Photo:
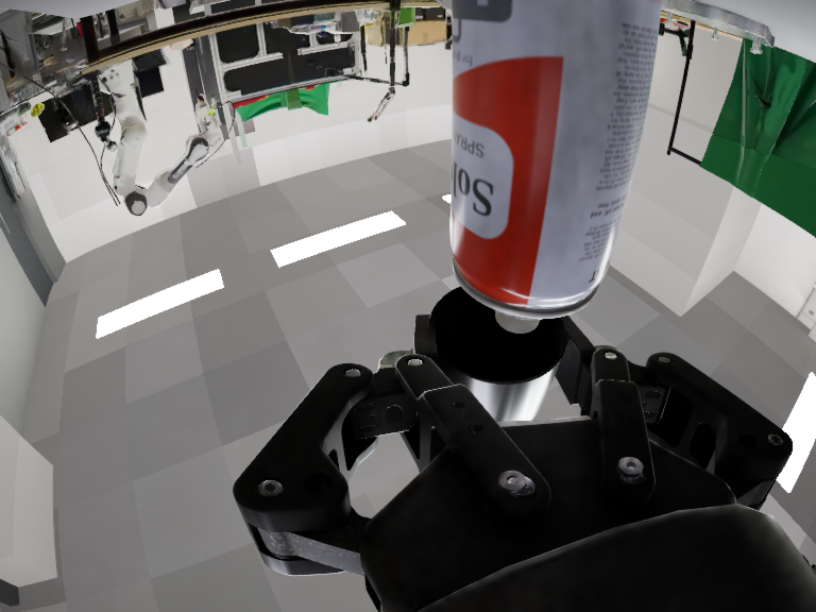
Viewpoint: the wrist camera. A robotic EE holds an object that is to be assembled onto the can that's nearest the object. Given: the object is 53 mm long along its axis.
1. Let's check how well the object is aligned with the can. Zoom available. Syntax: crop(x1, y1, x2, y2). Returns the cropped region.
crop(380, 210, 610, 440)
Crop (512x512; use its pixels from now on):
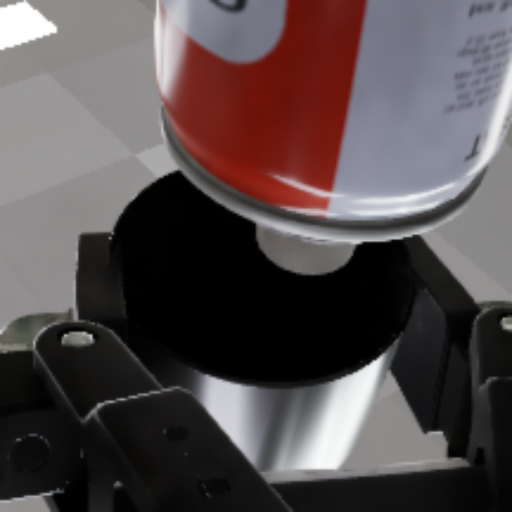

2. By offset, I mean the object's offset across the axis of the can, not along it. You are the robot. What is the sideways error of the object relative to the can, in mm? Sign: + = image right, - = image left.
-6 mm

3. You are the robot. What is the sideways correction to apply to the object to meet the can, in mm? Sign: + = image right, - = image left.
+6 mm

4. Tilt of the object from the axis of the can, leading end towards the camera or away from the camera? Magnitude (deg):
Towards, 1.8°

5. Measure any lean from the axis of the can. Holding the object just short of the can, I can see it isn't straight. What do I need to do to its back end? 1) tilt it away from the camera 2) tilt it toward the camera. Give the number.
2

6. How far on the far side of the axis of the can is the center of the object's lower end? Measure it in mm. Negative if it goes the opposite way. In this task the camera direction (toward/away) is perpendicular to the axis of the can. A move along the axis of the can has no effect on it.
-2

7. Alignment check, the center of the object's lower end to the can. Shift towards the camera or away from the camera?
Away

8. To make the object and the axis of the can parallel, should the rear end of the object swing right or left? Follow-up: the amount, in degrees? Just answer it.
Right, 1.0°

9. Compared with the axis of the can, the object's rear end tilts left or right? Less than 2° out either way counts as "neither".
neither
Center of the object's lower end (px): (264, 258)
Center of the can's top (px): (305, 241)
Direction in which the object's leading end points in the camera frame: [-0.03, -0.72, -0.69]
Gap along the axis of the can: 3 mm
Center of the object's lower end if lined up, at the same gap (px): (302, 254)
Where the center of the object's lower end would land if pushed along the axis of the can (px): (266, 245)
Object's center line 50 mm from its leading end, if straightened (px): (234, 430)
